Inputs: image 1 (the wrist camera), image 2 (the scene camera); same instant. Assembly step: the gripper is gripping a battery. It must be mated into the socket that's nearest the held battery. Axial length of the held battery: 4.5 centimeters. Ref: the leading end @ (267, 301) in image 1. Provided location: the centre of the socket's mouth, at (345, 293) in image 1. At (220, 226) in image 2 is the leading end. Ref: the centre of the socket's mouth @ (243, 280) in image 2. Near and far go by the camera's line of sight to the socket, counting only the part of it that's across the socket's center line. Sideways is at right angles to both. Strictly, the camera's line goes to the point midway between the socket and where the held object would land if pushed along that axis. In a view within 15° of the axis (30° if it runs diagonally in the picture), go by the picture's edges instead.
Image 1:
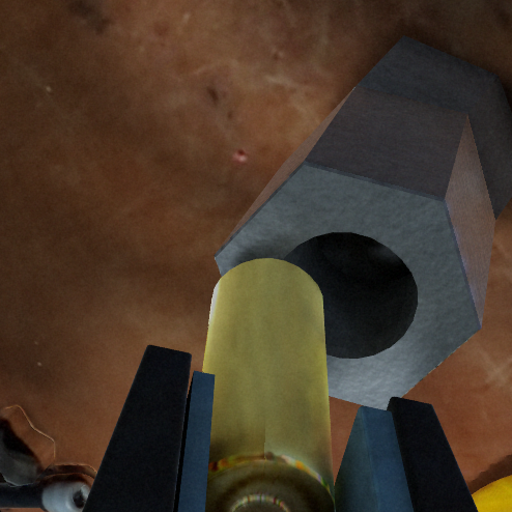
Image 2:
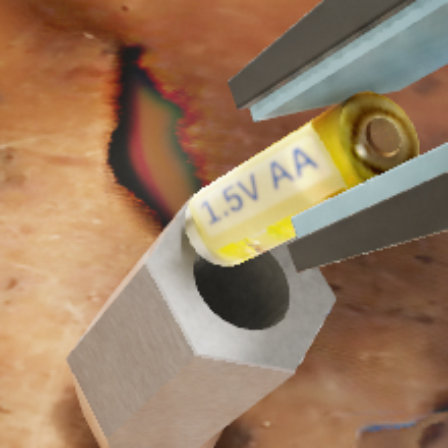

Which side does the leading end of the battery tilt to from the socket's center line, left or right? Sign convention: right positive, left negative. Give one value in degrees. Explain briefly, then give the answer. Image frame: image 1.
Leading end at (267, 301)
30 mm back along its center line: (263, 430)
If it were straight, that would be at (204, 412)
The difference has a component of 60.7 px right
At about 9.56 px/mm, that's 60.7 / 9.56 = 6.3 mm
Its tail end leans asin(6.3 / 30) = 12° that way, so its leading end points left
Answer: -12
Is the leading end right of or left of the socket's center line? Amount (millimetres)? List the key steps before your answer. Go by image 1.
Leading end at (267, 301), socket at (345, 293)
Gap along the axis ≈ 4.4 mm
Pushed straight in, it lands at (275, 288)
Its miss has a component of 65.4 px left
Scale that way ≈ 7.64 px/mm
Offset = 65.4 / 7.64 = 8.6 mm
Answer: Left, 8.6 mm
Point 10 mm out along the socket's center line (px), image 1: (332, 324)
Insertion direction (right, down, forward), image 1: [0.18, -0.43, 0.88]
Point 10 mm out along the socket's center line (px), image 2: (270, 254)
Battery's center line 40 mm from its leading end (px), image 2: (362, 148)
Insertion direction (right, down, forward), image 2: [-0.29, 0.44, 0.85]
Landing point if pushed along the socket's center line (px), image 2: (209, 238)
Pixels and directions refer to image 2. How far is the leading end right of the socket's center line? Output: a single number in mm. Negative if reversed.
-9.3
